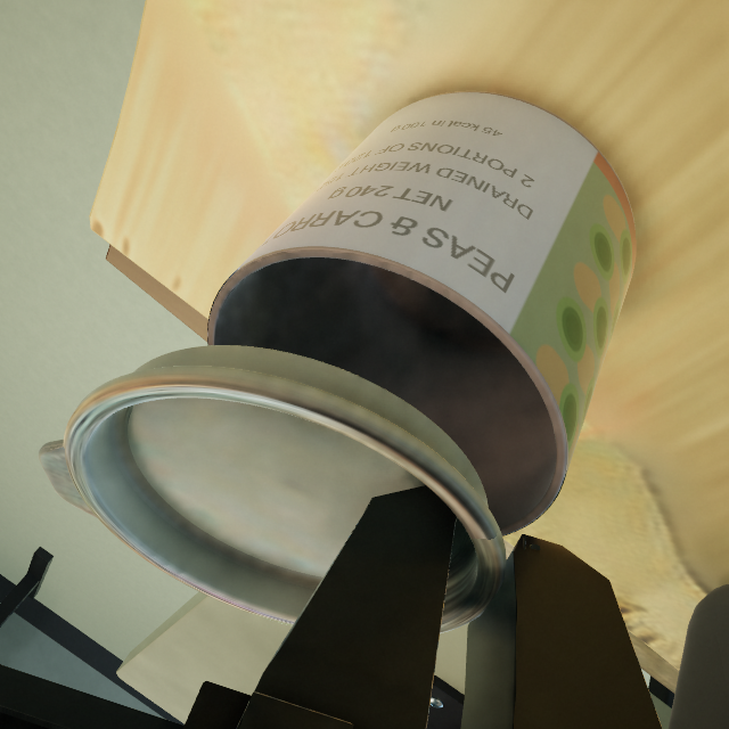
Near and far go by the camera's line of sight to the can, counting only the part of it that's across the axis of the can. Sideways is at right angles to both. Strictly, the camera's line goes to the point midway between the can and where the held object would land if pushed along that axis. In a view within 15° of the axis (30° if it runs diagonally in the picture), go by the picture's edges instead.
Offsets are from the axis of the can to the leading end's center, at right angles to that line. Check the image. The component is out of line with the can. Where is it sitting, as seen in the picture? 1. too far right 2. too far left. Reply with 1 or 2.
2
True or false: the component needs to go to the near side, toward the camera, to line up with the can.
True
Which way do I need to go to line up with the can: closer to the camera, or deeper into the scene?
Closer to the camera.
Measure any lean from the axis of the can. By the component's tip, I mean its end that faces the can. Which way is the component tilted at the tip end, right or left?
Left
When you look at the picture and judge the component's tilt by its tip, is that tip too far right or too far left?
The tip is too far left.
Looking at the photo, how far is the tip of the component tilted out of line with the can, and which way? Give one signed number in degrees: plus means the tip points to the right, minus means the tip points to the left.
-10.9°
